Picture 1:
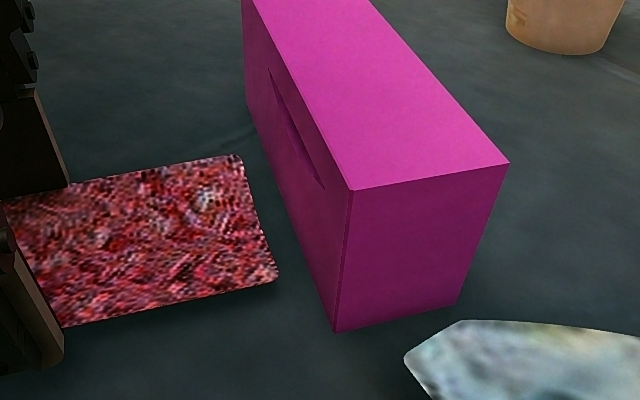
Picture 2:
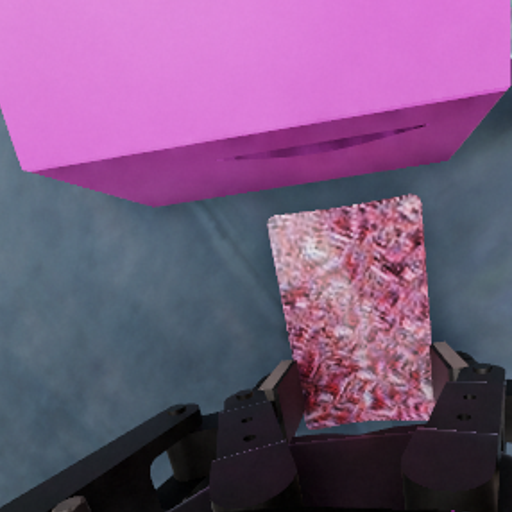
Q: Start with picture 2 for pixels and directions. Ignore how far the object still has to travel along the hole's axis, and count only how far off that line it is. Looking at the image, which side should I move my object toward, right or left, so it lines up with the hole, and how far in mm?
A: Left, 4.2 mm

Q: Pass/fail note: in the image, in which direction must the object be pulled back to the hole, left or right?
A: Left

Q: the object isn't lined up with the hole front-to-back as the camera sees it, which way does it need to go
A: forward, toward the camera
